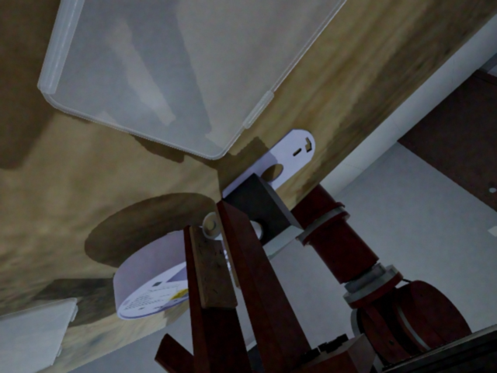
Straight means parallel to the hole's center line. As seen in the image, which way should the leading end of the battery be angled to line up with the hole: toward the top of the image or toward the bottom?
bottom
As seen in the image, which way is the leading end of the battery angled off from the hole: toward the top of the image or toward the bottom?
top
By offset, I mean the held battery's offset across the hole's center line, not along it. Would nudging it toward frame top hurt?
No
